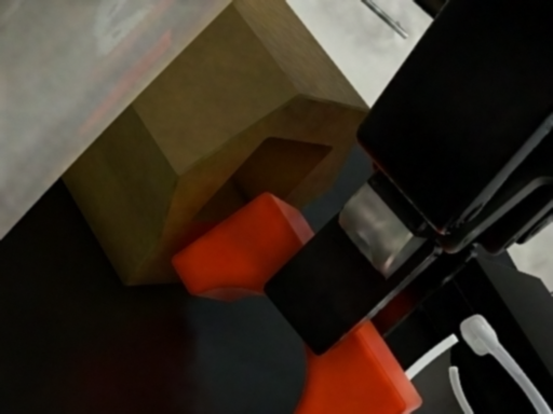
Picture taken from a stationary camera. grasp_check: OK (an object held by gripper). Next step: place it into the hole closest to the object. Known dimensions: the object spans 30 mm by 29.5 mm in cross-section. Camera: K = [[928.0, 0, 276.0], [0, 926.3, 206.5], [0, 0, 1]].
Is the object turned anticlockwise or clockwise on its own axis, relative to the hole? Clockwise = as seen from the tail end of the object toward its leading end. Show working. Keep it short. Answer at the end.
Across its leading end, its midline runs from (189, 264) to (283, 198)
Matched to the hole, that would run from (199, 264) to (275, 197)
So it's rolled about 19° clockwise
Final answer: Clockwise
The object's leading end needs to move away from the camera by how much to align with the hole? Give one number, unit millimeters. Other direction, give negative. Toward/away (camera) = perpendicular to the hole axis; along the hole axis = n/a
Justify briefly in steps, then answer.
Leading end at (236, 232), hole at (264, 183)
Gap along the axis ≈ 4.1 mm
Pushed straight in, it lands at (228, 219)
Its miss has a component of 10.4 px further from the camera
Scale that way ≈ 1.6 px/mm
Offset = 10.4 / 1.6 = 6.5 mm
Final answer: -6.5
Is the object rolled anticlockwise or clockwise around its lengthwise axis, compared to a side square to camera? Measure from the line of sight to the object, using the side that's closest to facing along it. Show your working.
Across its leading end, its midline runs from (189, 264) to (283, 198)
Square to the camera, that would run from (186, 262) to (285, 201)
So it's rolled about 12° anticlockwise
Final answer: Anticlockwise
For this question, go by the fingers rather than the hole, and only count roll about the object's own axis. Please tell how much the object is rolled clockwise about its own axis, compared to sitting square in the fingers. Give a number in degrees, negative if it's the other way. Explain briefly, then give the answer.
Across its leading end, its midline runs from (189, 264) to (283, 198)
Square in the fingers, that would run from (194, 265) to (279, 197)
So it's rolled about 10° clockwise
Final answer: 10
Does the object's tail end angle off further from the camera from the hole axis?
Yes
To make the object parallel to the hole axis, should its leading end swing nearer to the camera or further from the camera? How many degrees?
6° further
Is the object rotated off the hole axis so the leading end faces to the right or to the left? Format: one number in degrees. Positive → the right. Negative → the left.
2
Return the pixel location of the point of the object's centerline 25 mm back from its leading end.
(286, 313)
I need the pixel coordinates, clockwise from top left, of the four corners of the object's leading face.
(167, 258), (266, 188), (298, 207), (209, 269)
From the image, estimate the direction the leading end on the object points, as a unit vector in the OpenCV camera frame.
[-0.52, -0.81, 0.29]
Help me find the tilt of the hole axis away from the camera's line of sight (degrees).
65
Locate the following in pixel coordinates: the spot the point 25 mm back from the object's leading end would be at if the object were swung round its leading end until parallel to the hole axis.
(287, 309)
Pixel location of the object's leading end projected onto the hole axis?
(272, 195)
